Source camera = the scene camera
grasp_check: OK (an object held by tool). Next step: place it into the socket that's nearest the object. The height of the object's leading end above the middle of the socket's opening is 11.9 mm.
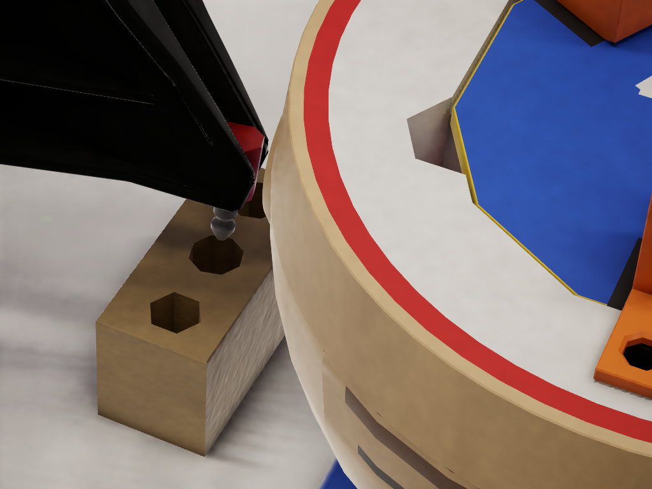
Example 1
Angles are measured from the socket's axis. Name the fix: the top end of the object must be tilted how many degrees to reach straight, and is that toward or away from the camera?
8 degrees toward the camera
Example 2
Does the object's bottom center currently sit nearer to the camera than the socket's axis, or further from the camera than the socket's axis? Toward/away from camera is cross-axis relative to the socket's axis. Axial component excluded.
Nearer
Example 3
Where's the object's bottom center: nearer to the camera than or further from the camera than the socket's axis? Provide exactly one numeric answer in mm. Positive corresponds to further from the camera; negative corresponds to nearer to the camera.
-5.8
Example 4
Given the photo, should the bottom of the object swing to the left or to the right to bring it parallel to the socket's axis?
Right
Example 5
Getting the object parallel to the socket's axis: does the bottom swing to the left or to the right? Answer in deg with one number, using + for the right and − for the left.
+7
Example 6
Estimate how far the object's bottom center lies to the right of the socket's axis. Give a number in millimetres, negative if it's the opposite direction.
+1.0
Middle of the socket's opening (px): (216, 254)
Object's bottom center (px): (220, 238)
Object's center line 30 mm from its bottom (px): (237, 140)
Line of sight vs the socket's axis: 44 degrees
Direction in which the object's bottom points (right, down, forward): [-0.16, 0.78, 0.60]
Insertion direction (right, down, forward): [-0.05, 0.70, 0.71]
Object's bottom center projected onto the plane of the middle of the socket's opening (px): (219, 271)
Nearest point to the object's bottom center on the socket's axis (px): (217, 221)
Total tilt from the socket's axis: 10 degrees
